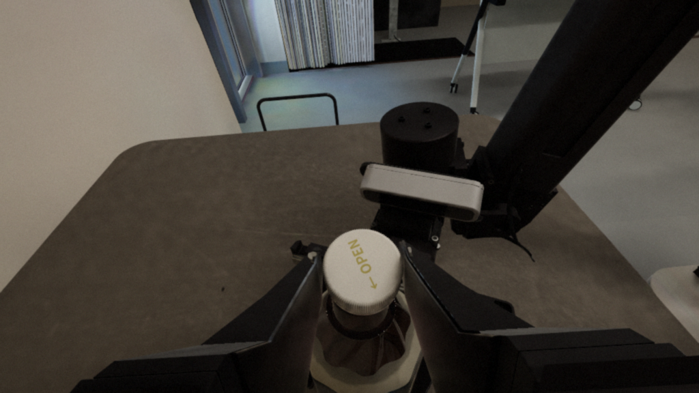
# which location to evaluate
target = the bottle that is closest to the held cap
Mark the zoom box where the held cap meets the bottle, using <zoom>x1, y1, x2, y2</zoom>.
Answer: <zoom>300, 220, 430, 350</zoom>
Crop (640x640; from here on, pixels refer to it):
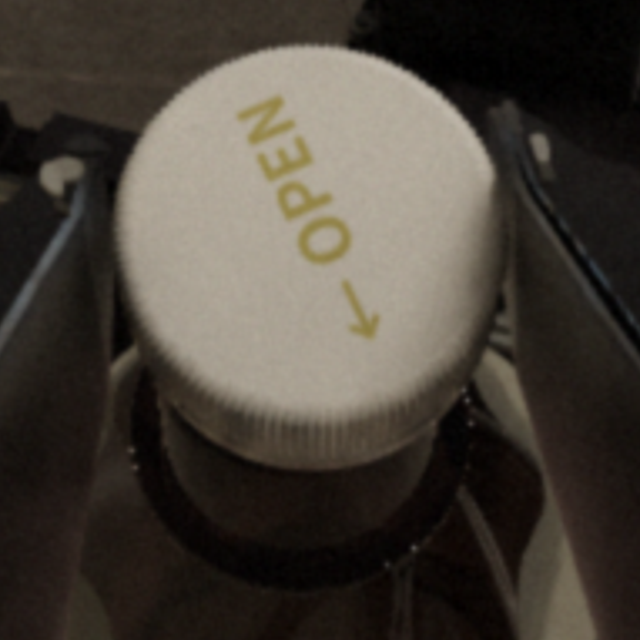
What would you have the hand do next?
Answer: Tilt the held cap's top 14.4 deg away from the camera, pivoting on its lower end. Move the held cap 2 mm left and 2 mm toward the camera. Then guide it straight on.
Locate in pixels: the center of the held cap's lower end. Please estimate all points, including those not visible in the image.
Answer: (310, 282)
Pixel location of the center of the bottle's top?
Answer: (293, 336)
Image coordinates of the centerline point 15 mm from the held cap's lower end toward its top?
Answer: (308, 218)
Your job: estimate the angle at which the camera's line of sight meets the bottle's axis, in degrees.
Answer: 30.2 deg
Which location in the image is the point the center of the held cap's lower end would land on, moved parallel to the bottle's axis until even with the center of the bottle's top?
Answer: (311, 317)
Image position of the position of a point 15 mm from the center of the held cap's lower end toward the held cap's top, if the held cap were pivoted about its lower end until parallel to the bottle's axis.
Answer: (305, 173)
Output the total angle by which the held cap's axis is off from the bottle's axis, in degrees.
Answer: 14.4 deg
